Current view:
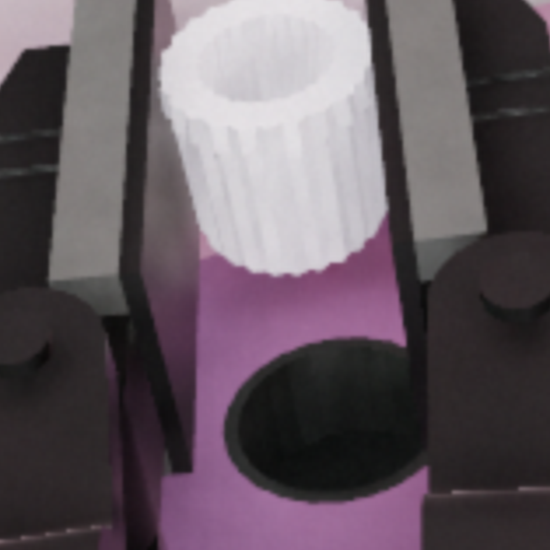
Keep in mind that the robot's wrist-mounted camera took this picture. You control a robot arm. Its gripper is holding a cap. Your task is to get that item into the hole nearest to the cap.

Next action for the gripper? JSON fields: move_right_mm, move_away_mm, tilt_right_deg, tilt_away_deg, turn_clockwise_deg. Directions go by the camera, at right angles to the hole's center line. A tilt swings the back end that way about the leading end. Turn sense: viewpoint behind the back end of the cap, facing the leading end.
{"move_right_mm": -0.1, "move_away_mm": -7.9, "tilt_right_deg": -1, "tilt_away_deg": 3, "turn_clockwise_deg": 0}
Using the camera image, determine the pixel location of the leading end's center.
(296, 218)
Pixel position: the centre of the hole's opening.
(337, 417)
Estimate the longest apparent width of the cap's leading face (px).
188 px
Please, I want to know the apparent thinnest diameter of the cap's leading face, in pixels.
125 px
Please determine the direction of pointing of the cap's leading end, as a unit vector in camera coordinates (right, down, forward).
[0.18, 0.74, 0.65]
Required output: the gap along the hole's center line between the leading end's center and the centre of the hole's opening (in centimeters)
1.6 cm
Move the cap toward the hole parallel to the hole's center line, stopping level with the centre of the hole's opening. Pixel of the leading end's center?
(325, 354)
